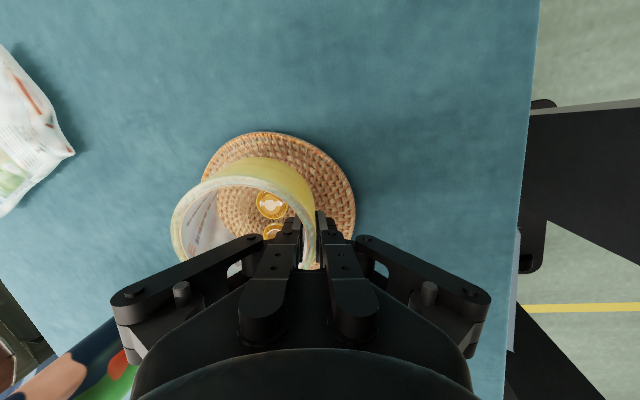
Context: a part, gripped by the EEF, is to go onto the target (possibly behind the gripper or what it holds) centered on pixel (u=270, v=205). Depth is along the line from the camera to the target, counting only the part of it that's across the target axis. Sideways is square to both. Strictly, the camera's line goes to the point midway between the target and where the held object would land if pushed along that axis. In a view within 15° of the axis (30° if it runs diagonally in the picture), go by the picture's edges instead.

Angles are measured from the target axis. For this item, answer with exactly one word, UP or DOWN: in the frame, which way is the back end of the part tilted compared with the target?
DOWN

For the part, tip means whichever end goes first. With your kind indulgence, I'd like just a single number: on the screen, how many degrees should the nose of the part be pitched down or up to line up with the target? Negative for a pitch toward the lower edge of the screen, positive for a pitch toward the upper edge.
-11°

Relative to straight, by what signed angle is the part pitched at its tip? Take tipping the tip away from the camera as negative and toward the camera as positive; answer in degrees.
-8°

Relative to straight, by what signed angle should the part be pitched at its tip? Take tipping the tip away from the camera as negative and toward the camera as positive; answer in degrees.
+8°
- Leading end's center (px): (263, 208)
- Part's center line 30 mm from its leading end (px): (254, 226)
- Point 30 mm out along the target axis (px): (254, 218)
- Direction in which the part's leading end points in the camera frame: [-0.05, -0.39, 0.92]
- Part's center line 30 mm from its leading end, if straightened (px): (245, 223)
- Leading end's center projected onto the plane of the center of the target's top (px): (268, 204)
